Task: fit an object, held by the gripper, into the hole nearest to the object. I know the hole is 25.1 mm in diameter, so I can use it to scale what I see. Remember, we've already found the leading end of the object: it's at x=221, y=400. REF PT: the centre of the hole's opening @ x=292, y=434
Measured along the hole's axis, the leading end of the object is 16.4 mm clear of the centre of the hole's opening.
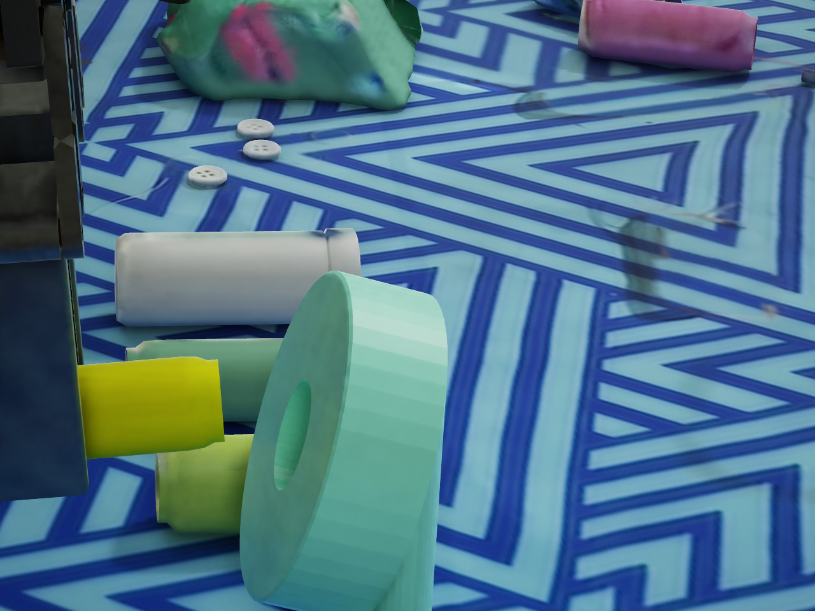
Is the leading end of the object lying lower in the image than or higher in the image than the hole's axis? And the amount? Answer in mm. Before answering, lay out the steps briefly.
Leading end at x=221, y=400, hole at x=292, y=434
Gap along the axis ≈ 16.4 mm
Pushed straight in, it lands at x=291, y=417
Its miss has a component of 16.6 px toward the top of the picture
Scale that way ≈ 4.52 px/mm
Offset = 16.6 / 4.52 = 3.7 mm
Final answer: Higher, 3.7 mm
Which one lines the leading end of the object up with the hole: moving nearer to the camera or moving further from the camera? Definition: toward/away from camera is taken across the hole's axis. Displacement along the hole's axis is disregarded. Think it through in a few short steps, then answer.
Leading end at x=221, y=400, hole at x=292, y=434
Gap along the axis ≈ 16.4 mm
Pushed straight in, it lands at x=291, y=417
Its miss has a component of 4.8 px further from the camera
Scale that way ≈ 1.07 px/mm
Offset = 4.8 / 1.07 = 4.5 mm
Final answer: Nearer
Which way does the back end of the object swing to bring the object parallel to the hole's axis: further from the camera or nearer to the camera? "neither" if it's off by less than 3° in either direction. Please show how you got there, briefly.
If it were straight, the object would be seen about 78° from end-on
It's seen about 90° from end-on
Its back end leans 90 - 78 = 12° further from the camera, so its leading end points nearer to the camera
Final answer: Nearer
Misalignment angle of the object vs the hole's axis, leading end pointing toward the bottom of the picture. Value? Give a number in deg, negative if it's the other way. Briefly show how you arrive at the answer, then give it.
Leading end at x=221, y=400
20 mm back along its center line: x=130, y=408
If it were straight, that would be at x=134, y=379
The difference has a component of 28.6 px toward the bottom of the picture
At about 4.55 px/mm, that's 28.6 / 4.55 = 6.3 mm
Its back end leans asin(6.3 / 20) = 18° that way, so its leading end points toward the top of the picture
Final answer: -18
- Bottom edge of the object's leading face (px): x=224, y=441
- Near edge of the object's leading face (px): x=221, y=403
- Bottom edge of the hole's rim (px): x=279, y=490
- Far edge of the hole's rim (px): x=279, y=431
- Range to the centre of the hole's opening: 63.8 cm
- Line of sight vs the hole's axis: 76°
